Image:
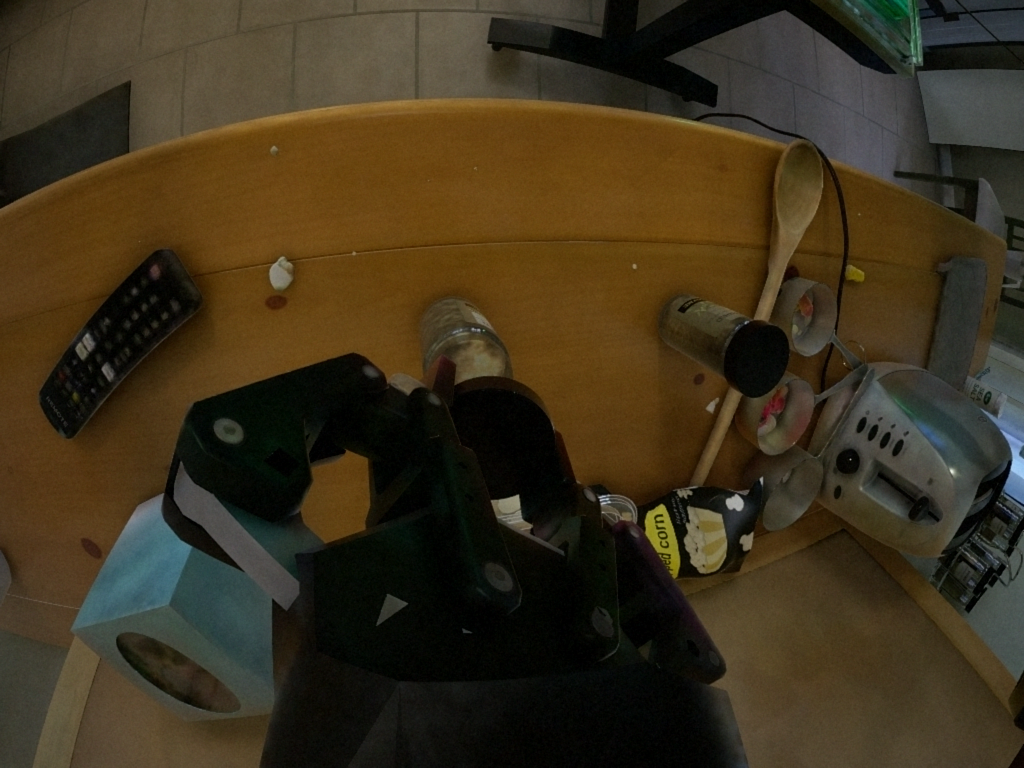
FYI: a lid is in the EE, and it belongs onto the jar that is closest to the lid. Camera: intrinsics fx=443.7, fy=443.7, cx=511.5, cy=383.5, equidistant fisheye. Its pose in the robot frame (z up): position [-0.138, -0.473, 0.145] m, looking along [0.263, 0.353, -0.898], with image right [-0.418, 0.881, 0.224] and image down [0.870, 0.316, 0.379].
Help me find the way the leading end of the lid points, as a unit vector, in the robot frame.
[-0.08, 0.14, -0.99]

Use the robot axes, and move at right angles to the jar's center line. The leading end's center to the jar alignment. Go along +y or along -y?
-y

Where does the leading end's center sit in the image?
(489, 433)

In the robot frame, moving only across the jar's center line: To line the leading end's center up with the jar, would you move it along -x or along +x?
-x

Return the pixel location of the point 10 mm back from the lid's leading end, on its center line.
(490, 448)

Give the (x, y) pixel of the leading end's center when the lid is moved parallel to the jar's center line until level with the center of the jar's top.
(474, 391)

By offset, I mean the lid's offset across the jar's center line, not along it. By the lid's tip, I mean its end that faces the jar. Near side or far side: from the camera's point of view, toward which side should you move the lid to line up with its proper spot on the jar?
Near side

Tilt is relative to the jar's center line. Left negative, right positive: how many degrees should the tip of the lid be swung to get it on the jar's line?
-9°

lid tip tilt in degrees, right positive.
9

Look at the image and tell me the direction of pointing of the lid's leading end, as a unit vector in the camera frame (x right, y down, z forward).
[-0.06, -0.40, 0.92]

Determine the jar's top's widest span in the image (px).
86 px

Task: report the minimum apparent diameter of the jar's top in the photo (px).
78 px

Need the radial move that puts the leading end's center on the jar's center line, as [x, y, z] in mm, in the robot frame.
[-3.8, -2.8, 0.0]

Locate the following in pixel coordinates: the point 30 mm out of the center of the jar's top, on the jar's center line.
(483, 412)

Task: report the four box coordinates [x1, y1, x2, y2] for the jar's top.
[428, 339, 513, 419]

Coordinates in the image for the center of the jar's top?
(471, 381)
